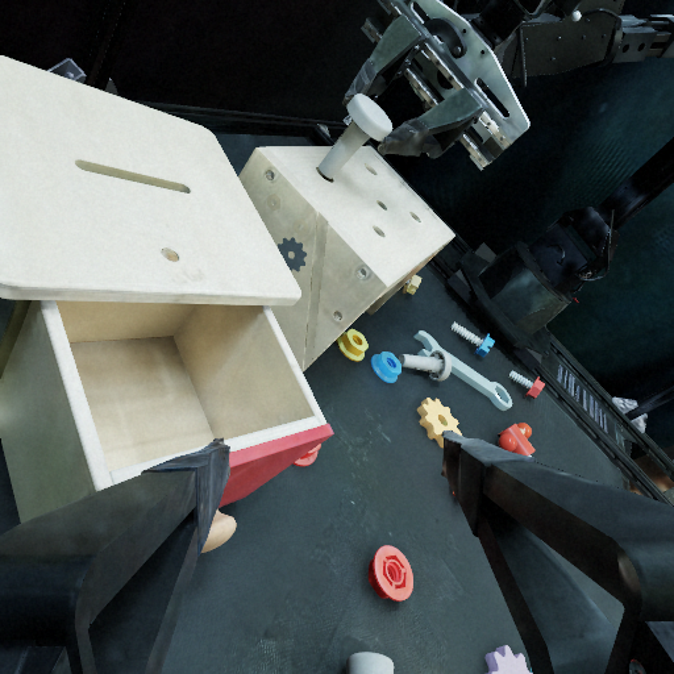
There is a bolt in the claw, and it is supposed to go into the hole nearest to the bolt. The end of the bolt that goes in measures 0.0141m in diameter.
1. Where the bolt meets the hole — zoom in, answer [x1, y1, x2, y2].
[280, 80, 420, 220]
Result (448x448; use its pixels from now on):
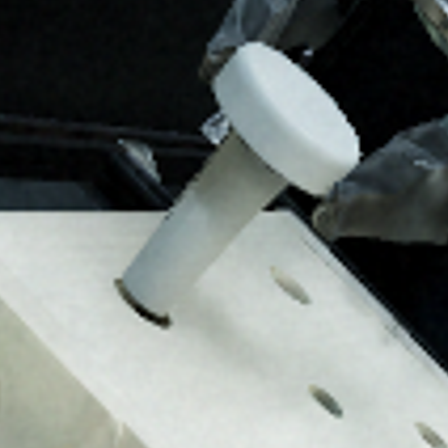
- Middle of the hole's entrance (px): (143, 302)
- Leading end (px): (145, 293)
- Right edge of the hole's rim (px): (171, 326)
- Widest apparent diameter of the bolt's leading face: 61 px
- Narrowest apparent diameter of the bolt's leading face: 24 px
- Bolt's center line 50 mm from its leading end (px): (286, 121)
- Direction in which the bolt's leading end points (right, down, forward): [-0.61, 0.52, 0.59]
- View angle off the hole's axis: 70 degrees
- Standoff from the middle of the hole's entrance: 2.6 mm
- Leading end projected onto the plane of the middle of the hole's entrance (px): (138, 302)
